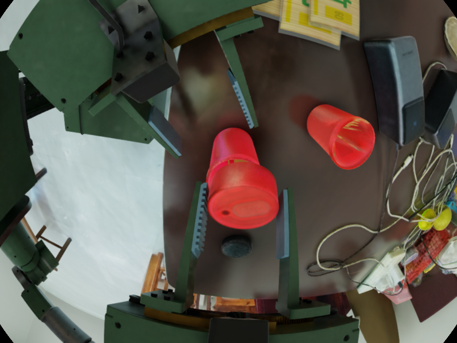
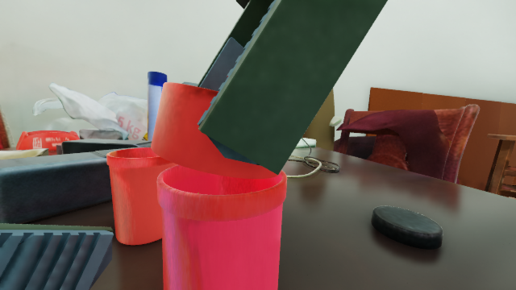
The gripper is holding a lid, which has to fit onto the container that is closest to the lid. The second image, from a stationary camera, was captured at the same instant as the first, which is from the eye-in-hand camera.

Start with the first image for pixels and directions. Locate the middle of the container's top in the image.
(235, 184)

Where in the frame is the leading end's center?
(243, 187)

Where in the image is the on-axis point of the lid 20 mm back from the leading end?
(242, 208)

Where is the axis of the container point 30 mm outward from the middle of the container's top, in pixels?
(237, 209)

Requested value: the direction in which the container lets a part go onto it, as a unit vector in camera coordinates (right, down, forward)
[0.00, -0.51, 0.86]

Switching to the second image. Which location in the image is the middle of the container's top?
(226, 171)

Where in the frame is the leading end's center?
(221, 155)

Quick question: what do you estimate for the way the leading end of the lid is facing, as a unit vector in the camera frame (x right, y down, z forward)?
[-0.24, 0.96, 0.12]

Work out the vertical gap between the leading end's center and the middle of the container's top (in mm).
5 mm

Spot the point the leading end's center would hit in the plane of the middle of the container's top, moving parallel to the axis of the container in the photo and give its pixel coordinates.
(220, 168)

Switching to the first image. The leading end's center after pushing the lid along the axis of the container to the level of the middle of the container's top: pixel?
(243, 183)

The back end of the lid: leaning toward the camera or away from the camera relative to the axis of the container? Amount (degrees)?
Away, 10°

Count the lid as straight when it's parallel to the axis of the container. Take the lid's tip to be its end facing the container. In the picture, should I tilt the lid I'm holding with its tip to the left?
Yes

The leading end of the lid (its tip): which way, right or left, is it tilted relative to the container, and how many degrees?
Right, 6°

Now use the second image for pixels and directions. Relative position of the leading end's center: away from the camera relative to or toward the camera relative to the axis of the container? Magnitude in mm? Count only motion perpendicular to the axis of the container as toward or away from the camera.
Away, 5 mm

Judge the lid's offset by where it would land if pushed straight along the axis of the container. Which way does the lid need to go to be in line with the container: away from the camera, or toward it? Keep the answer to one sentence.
It needs to go toward the camera.
